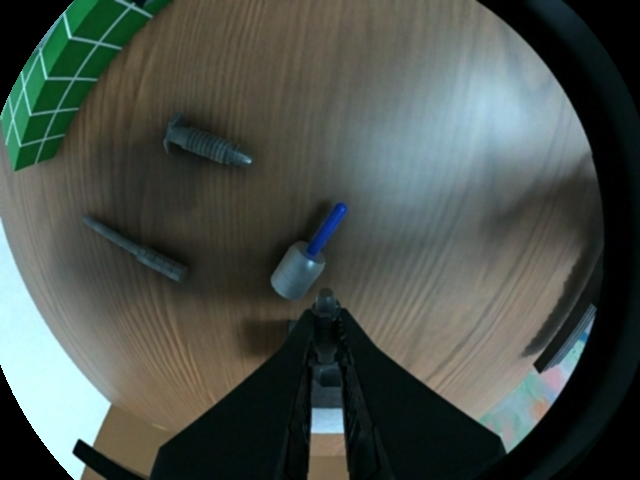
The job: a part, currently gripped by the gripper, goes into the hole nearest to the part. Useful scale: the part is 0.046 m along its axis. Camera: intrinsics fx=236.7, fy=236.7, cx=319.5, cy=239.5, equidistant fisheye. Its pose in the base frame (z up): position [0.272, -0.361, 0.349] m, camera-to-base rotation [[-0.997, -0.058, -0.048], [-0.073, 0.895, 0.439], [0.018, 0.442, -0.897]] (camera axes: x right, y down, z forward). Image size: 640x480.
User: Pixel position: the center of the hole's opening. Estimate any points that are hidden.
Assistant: [332, 377]
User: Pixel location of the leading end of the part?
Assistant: [325, 356]
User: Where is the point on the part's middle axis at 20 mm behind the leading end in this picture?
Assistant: [325, 334]
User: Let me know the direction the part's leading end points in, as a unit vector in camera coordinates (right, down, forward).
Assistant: [0.02, 0.82, 0.56]
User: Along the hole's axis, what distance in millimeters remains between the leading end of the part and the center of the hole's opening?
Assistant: 20.9 mm
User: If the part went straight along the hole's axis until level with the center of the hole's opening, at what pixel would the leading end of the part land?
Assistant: [322, 377]
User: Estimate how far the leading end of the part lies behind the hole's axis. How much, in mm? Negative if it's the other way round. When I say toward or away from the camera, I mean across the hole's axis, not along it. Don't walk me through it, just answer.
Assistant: -1.3
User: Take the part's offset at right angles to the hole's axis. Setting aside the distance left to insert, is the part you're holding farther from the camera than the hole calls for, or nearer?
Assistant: Nearer
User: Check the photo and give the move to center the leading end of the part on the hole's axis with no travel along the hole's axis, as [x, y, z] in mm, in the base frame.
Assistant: [-5.8, 0.0, -0.1]
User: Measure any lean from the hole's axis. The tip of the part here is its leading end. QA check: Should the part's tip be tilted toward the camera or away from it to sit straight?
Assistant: The tip should be tilted 9.1° toward the camera.
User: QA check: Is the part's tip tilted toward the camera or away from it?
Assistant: The tip is tilted 9.1° away from the camera.
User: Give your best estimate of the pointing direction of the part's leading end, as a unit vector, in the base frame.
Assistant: [-0.09, 0.99, -0.14]
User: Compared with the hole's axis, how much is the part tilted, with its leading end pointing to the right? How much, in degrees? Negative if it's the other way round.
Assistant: 3.5
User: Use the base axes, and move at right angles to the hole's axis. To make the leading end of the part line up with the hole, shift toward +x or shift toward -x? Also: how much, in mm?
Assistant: 5.8 mm -x
